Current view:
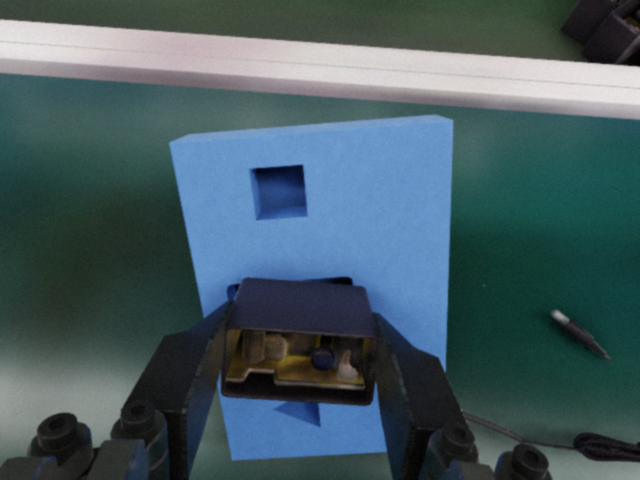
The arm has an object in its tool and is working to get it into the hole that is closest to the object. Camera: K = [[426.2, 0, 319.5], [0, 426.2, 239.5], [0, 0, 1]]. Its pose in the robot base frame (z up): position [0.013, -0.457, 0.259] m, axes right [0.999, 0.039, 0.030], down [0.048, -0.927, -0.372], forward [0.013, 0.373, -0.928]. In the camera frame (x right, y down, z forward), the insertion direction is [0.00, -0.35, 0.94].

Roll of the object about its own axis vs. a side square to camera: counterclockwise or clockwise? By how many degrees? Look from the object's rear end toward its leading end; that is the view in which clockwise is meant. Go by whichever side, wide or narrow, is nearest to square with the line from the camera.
2 degrees clockwise
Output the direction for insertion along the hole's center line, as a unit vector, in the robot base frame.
[0.00, 0.67, -0.74]
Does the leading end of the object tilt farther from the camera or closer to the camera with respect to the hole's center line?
Farther
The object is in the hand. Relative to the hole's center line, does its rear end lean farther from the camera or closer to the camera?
Closer
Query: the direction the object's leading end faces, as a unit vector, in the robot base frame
[-0.02, 0.63, -0.78]
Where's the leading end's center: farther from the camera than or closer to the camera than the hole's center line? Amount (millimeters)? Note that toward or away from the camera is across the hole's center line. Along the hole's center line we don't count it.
2 mm closer
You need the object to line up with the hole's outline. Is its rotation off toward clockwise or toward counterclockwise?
It's off toward clockwise.
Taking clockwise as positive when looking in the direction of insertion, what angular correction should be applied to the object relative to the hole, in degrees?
-10°
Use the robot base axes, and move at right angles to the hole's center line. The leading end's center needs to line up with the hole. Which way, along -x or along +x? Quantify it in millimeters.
4 mm -x
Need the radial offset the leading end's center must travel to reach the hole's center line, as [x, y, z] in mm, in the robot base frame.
[-4.1, -1.6, -1.5]
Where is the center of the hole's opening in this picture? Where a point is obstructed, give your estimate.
(292, 311)
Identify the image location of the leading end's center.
(302, 310)
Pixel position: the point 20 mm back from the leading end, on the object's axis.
(301, 335)
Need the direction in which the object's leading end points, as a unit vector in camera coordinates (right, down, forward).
[-0.02, -0.29, 0.96]
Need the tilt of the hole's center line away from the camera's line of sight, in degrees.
30
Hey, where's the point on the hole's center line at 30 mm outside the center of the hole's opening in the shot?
(286, 355)
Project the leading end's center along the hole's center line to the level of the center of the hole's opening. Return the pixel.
(302, 306)
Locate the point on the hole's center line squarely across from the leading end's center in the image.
(291, 314)
